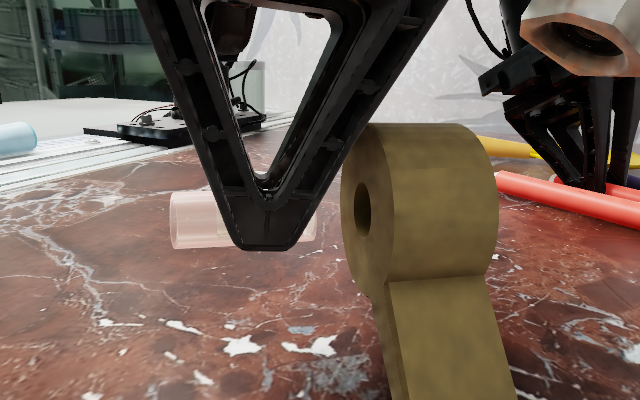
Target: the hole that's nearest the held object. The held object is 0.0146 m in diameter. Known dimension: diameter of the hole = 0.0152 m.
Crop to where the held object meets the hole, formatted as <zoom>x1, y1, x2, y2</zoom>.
<zoom>120, 60, 410, 350</zoom>
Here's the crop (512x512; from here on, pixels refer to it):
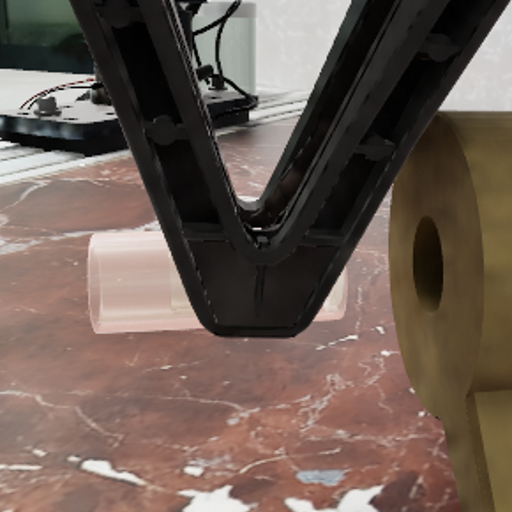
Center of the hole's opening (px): [427, 265]
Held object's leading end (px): [338, 273]
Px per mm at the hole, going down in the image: 6.5
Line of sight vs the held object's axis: 80 deg
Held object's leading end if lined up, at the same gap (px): [342, 268]
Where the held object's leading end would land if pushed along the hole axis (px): [421, 269]

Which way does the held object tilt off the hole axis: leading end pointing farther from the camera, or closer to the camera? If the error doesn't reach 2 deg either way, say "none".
none

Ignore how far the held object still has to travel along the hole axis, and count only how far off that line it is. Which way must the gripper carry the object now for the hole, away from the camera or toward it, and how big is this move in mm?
Toward the camera, 2.9 mm.

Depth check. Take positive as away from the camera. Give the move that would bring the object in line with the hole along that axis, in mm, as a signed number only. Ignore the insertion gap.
-2.9

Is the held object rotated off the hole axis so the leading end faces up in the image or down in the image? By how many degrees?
0 deg

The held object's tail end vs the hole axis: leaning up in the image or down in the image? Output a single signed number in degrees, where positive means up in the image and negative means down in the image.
0
